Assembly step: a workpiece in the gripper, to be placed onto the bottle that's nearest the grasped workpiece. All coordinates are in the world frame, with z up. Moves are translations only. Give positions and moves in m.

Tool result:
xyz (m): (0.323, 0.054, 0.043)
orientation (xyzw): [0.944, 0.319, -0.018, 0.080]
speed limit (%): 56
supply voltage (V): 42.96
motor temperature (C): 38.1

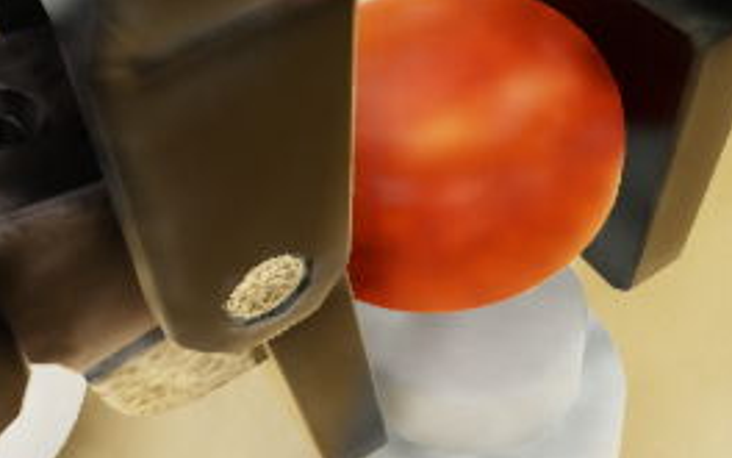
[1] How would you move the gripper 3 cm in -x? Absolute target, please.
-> (0.293, 0.054, 0.043)
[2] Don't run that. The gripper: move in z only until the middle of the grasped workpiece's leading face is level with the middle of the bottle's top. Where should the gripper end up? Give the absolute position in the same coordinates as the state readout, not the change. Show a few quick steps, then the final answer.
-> Now at (0.323, 0.054, 0.043)
Move by (0.000, 0.000, -0.014)
x: 0.323 + 0.000 = 0.323
y: 0.054 + 0.000 = 0.054
z: 0.043 - 0.014 = 0.029
Answer: (0.323, 0.054, 0.029)
